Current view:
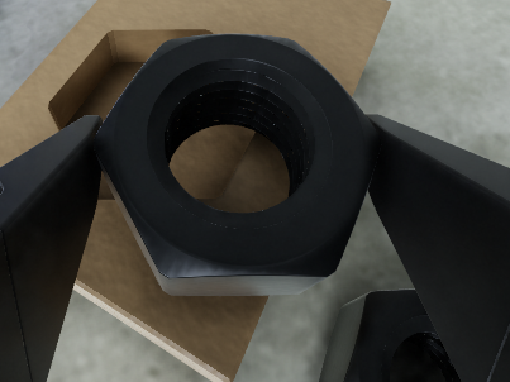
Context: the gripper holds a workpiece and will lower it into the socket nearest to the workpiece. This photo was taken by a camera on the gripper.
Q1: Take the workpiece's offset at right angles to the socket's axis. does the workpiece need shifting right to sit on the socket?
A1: no
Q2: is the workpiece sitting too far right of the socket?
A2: yes
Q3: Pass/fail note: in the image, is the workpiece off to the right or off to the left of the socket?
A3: Off to the right
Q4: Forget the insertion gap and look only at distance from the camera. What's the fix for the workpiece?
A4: Move it away from the camera.
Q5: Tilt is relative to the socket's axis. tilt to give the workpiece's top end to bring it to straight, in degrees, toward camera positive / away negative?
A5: -2°
